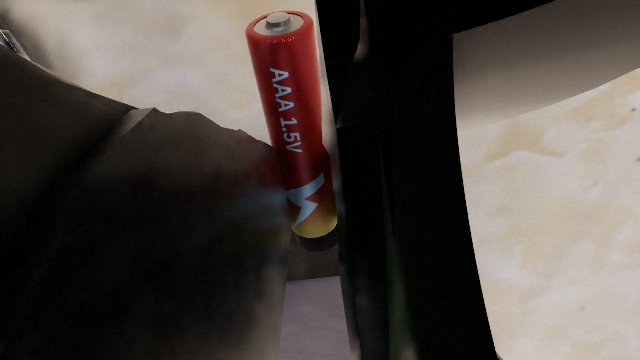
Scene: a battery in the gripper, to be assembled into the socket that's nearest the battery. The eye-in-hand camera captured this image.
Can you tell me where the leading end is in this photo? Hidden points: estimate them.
(314, 220)
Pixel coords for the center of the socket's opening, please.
(320, 229)
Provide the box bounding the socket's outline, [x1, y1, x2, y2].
[295, 209, 345, 251]
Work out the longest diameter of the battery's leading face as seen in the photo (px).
48
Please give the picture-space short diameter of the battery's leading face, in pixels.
36
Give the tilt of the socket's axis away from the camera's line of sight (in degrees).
38
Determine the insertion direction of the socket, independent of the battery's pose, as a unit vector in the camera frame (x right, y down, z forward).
[0.23, 0.65, 0.72]
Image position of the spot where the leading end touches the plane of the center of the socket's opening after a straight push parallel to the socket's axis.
(320, 236)
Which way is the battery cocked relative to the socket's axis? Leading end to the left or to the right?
Left
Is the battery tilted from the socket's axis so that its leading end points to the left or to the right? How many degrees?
8° left
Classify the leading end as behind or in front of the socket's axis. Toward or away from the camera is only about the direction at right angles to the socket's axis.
In front
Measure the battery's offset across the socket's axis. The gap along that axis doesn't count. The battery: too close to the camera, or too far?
Too close
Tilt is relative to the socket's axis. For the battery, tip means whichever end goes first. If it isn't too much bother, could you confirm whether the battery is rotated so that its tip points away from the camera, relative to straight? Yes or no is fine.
No
